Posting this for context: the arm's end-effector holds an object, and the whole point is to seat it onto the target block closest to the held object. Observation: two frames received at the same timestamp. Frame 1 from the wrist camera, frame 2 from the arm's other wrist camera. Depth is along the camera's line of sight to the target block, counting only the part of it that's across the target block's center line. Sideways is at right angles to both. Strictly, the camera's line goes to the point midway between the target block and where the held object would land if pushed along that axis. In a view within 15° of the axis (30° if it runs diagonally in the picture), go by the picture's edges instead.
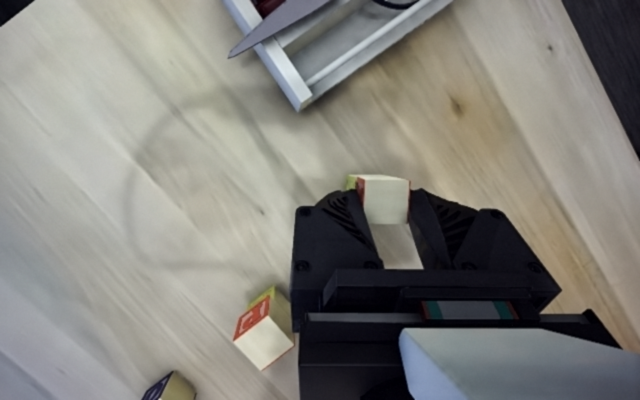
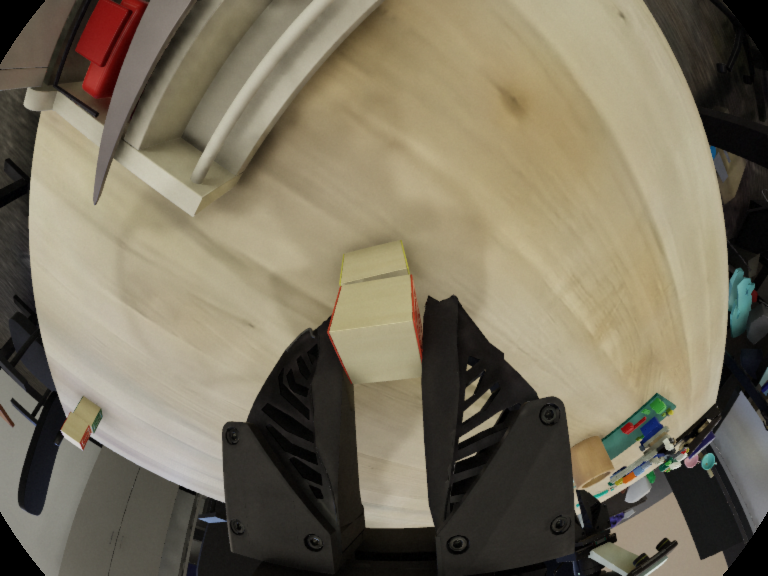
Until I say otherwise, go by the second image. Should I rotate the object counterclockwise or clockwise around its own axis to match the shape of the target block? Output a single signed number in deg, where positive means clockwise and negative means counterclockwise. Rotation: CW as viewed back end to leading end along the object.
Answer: -1

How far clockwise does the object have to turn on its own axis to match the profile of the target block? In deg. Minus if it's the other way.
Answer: -1

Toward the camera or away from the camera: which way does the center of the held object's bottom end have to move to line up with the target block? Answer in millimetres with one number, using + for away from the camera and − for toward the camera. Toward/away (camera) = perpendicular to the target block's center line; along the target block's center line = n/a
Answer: 0.4

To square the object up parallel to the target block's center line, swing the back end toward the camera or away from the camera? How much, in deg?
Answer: Toward, 1 deg
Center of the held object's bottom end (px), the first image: (376, 196)
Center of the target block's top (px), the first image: (373, 196)
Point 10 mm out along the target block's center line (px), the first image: (378, 198)
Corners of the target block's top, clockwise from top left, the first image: (354, 176), (393, 176), (392, 214), (353, 215)
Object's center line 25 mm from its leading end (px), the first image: (384, 201)
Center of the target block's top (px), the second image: (381, 303)
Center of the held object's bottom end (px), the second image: (383, 307)
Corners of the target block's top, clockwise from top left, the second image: (338, 284), (408, 267), (420, 320), (357, 334)
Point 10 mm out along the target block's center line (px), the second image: (382, 317)
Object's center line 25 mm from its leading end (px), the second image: (379, 348)
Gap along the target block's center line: 3.8 mm
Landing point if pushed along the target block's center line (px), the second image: (382, 302)
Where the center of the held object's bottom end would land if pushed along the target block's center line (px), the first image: (374, 195)

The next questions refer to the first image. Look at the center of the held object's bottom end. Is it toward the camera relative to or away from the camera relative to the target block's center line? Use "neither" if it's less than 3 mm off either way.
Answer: neither
